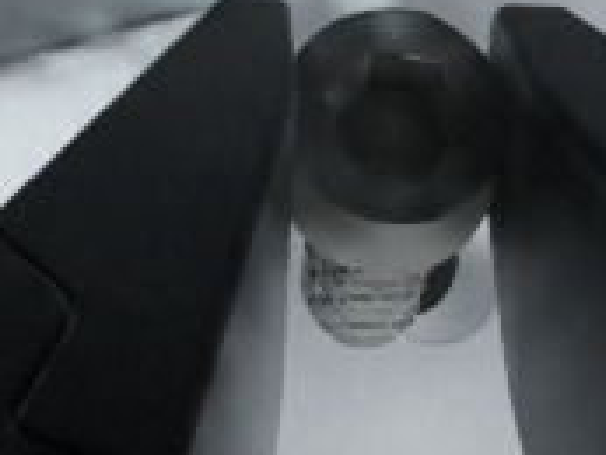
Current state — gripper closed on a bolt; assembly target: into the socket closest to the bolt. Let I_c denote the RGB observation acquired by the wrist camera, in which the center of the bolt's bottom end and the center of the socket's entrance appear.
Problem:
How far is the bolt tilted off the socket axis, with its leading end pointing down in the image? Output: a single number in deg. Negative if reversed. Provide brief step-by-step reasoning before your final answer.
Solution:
Leading end at [361, 284]
20 mm back along its center line: [383, 169]
If it were straight, that would be at [421, 319]
The difference has a component of 148.7 px up in the image
At about 18.33 px/mm, that's 148.7 / 18.33 = 8.1 mm
Its tail end leans asin(8.1 / 20) = 24° that way, so its leading end points down in the image
=> 24

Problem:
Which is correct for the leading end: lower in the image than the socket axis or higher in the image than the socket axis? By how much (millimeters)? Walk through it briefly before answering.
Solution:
Leading end at [361, 284], socket at [439, 273]
Gap along the axis ≈ 6.3 mm
Pushed straight in, it lands at [346, 275]
Its miss has a component of 0.8 px down in the image
Scale that way ≈ 15.02 px/mm
Offset = 0.8 / 15.02 = 0.1 mm
=> 0.1 mm lower

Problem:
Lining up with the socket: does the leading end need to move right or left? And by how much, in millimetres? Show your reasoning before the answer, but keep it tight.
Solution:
Leading end at [361, 284], socket at [439, 273]
Gap along the axis ≈ 6.3 mm
Pushed straight in, it lands at [346, 275]
Its miss has a component of 93.1 px left
Scale that way ≈ 13.99 px/mm
Offset = 93.1 / 13.99 = 6.7 mm
=> 6.7 mm right
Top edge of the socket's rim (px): [438, 206]
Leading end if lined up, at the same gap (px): [458, 282]
